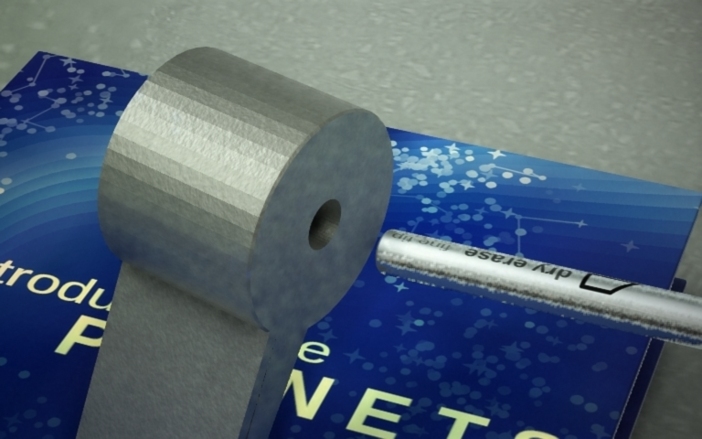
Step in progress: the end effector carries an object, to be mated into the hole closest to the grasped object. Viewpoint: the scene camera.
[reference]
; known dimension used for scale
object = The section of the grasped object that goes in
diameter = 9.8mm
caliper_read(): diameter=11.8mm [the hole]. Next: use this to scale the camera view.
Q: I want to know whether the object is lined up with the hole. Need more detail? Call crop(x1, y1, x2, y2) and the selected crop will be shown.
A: crop(220, 100, 550, 430)
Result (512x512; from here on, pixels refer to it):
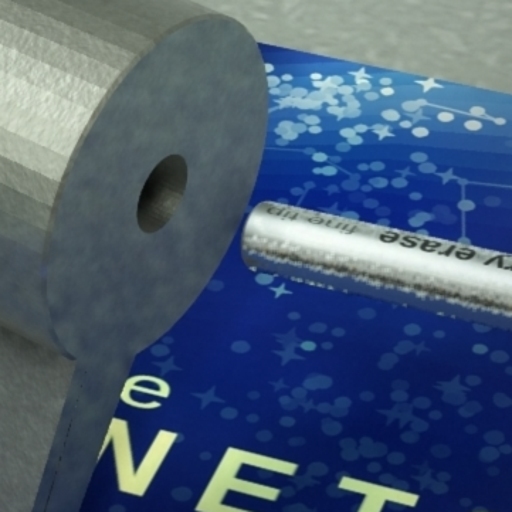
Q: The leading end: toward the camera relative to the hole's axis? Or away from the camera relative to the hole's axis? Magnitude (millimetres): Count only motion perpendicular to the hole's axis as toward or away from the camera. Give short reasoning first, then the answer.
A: Leading end at x=257, y=234, hole at x=162, y=193
Gap along the axis ≈ 15.6 mm
Pushed straight in, it lands at x=165, y=193
Its miss has a component of 2.3 px away from the camera
Scale that way ≈ 3.42 px/mm
Offset = 2.3 / 3.42 = 0.7 mm
Final answer: away, 0.7 mm
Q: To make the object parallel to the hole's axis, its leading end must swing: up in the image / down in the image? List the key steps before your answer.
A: Leading end at x=257, y=234
30 mm back along its center line: x=451, y=279
If it were straight, that would be at x=443, y=319
The difference has a component of 39.4 px up in the image
At about 7.63 px/mm, that's 39.4 / 7.63 = 5.2 mm
Its tail end leans asin(5.2 / 30) = 10° that way, so its leading end points down in the image
Final answer: up
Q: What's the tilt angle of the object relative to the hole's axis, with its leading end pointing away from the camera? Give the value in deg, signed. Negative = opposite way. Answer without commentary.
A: 4
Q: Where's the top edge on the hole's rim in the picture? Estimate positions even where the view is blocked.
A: x=179, y=154
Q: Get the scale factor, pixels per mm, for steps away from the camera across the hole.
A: 3.4
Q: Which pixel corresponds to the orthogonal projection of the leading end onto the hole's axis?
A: x=254, y=235
